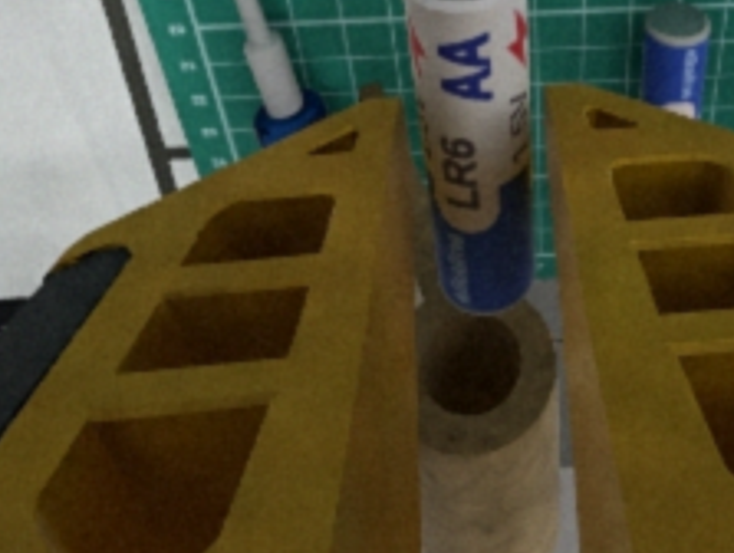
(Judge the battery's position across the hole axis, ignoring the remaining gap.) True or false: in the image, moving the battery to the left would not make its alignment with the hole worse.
True
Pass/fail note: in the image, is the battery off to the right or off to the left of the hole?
Off to the right
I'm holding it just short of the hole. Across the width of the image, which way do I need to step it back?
To the left.
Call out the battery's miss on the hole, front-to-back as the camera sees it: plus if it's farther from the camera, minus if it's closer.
-2.1 mm
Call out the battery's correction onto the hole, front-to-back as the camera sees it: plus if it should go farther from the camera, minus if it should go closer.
+2.1 mm
